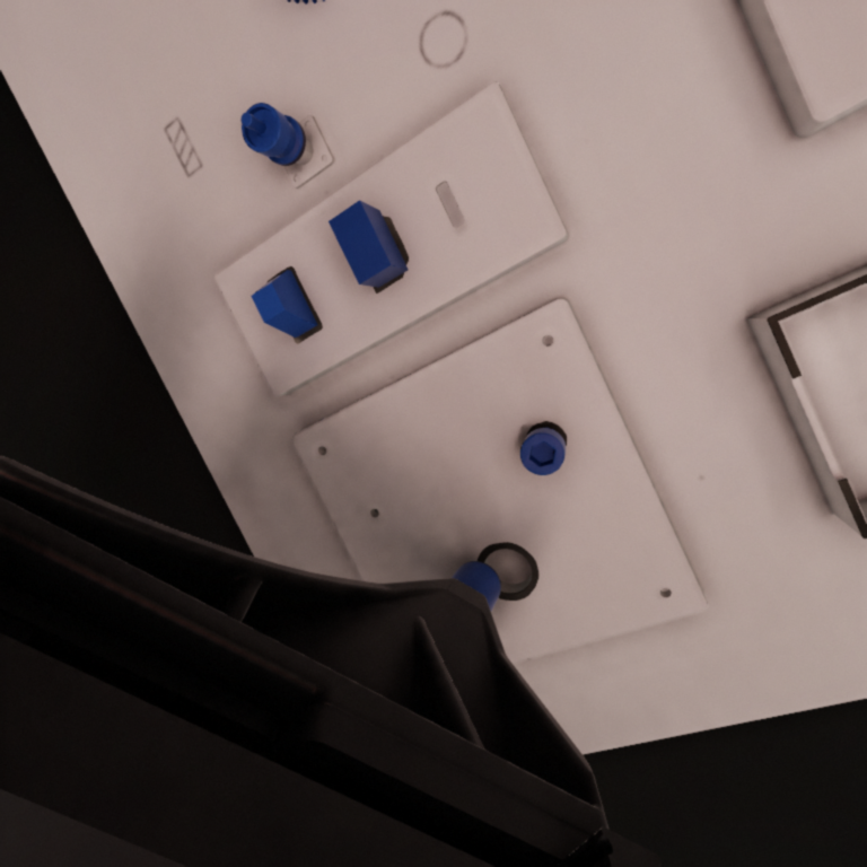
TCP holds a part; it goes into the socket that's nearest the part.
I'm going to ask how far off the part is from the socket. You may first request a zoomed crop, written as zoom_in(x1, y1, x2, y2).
zoom_in(380, 470, 550, 640)
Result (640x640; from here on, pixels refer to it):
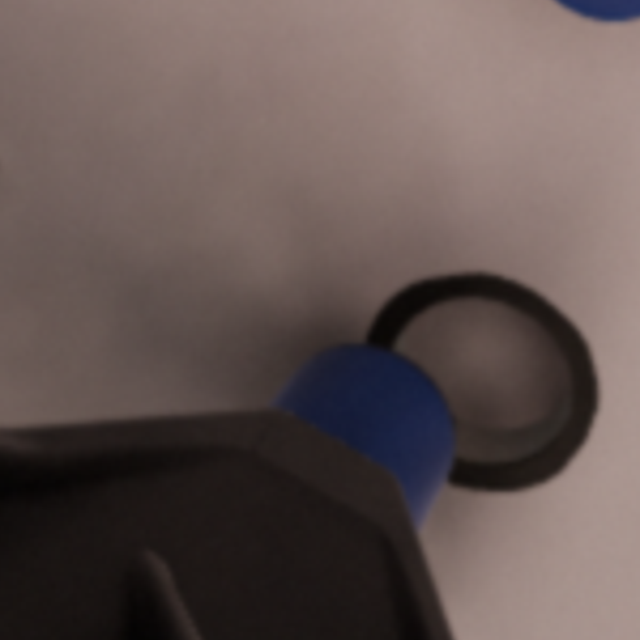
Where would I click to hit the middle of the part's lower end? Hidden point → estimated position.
[367, 428]
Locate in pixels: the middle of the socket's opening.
[479, 383]
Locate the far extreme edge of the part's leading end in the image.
[337, 505]
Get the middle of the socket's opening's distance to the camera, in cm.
19.5 cm
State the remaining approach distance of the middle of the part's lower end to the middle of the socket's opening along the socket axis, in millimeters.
11.0 mm
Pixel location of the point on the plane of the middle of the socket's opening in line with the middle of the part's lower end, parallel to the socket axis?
[391, 374]
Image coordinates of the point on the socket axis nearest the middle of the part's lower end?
[460, 439]
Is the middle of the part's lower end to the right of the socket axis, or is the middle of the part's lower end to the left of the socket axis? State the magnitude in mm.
7.9 mm left
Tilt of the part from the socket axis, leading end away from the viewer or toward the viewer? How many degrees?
3 degrees away
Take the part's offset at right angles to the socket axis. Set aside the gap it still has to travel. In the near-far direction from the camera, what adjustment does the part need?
Move it nearer the camera.
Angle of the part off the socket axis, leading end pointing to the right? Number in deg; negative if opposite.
+4
